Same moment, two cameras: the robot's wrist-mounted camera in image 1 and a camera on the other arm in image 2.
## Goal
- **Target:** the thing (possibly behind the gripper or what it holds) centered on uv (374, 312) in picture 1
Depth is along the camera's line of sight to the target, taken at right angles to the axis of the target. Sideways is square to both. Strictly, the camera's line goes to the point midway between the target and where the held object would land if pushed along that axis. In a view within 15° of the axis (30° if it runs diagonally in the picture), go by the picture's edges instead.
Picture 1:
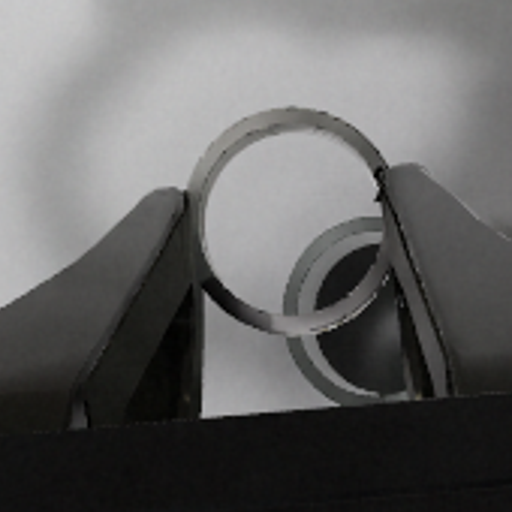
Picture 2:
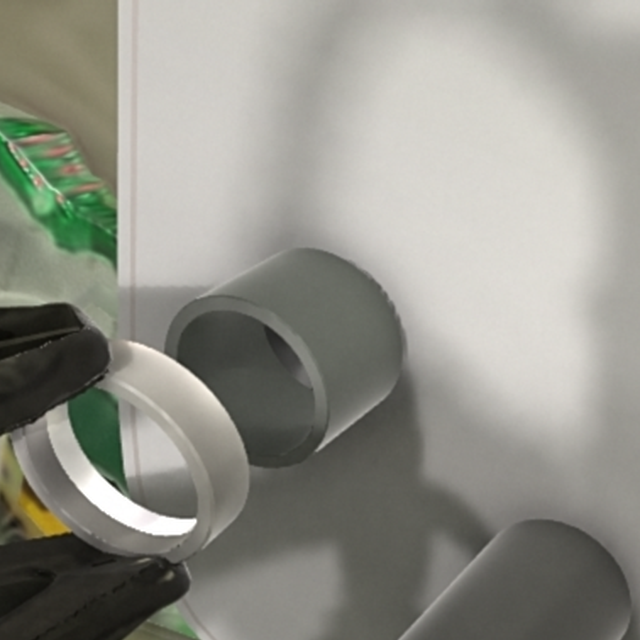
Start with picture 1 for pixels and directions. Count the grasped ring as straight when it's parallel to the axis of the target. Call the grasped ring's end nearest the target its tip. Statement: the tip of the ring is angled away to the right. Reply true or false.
false
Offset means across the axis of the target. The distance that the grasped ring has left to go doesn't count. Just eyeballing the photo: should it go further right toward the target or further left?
It should go further right.
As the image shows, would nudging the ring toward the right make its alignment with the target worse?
No
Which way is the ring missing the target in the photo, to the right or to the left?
It's missing it to the left.
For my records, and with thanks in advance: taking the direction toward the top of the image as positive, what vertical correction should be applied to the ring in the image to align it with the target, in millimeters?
-9.4 mm
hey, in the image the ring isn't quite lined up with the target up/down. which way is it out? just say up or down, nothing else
up
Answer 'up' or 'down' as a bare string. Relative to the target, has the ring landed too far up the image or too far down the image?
up
